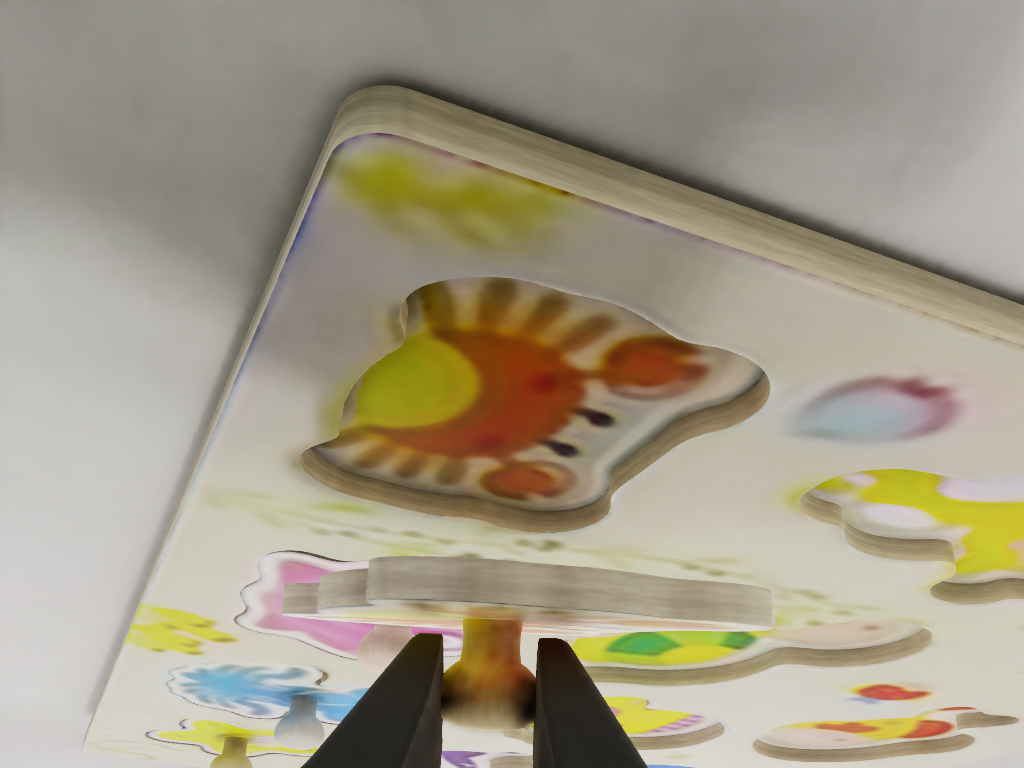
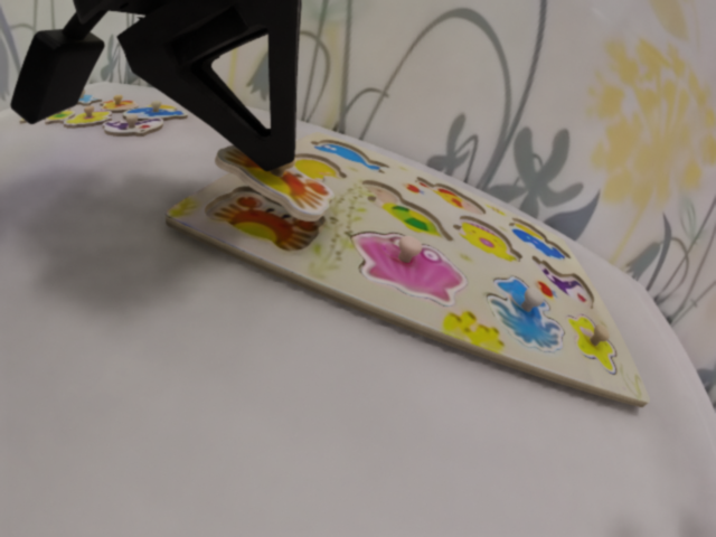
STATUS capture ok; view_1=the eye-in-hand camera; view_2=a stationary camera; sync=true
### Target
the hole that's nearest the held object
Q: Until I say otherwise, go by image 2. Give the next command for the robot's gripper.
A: Tilt the held object's back end 15 degrees left, pivoting on its leading end. Move the held object 1.8 mm left. Then slide it straight in.
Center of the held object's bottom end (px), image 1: (505, 588)
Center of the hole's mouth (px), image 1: (518, 433)
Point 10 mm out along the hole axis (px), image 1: (513, 507)
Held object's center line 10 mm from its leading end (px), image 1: (500, 678)
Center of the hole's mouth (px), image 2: (266, 213)
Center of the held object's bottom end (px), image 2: (276, 180)
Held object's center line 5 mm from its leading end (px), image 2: (280, 171)
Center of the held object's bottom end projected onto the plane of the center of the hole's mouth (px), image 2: (269, 214)
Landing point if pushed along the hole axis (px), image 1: (514, 439)
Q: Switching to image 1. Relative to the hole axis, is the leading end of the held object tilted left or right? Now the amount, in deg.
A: 1 degree left
